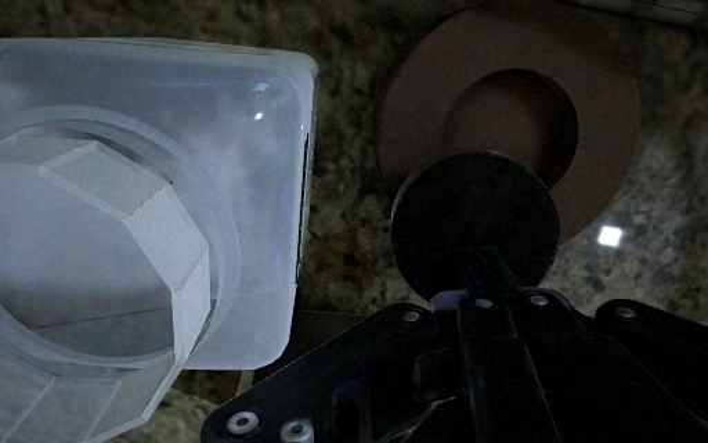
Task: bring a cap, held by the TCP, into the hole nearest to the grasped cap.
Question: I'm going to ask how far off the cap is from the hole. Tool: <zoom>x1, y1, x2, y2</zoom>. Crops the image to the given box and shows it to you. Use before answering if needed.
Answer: <zoom>260, 0, 650, 390</zoom>
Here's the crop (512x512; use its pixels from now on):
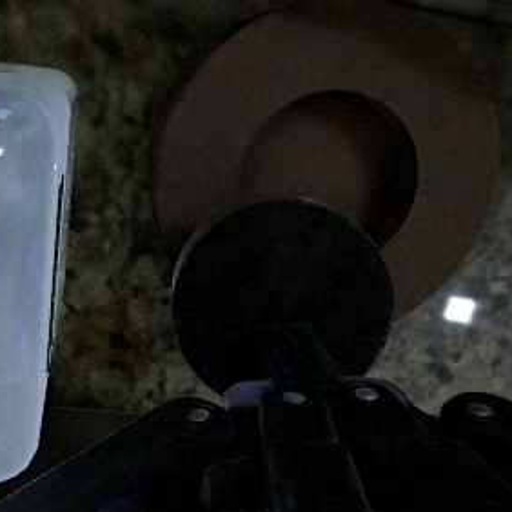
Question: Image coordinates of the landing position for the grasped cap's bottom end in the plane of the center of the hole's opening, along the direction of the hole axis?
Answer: (251, 265)
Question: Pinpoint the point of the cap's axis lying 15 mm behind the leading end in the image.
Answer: (278, 305)
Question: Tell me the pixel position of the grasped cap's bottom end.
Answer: (270, 291)
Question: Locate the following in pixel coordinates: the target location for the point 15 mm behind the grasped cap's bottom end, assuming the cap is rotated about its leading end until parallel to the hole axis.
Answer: (284, 311)
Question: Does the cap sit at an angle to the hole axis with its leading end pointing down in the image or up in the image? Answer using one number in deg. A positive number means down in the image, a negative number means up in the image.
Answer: 6
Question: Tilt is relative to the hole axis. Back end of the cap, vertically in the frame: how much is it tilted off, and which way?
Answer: 6°, up
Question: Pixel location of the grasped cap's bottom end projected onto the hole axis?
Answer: (356, 203)
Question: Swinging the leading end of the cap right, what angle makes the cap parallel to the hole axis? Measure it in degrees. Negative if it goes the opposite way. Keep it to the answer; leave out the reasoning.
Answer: -6
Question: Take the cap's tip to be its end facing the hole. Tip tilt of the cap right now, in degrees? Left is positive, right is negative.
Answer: -6°
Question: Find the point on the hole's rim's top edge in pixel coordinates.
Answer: (336, 89)
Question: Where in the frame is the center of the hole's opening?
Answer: (326, 185)
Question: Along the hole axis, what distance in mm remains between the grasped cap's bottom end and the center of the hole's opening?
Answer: 24.7 mm
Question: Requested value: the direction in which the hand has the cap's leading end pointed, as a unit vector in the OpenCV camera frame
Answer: [0.08, -0.23, 0.97]
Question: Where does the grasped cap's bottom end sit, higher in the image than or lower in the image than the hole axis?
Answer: lower
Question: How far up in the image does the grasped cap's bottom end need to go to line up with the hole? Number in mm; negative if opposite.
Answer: 25.0
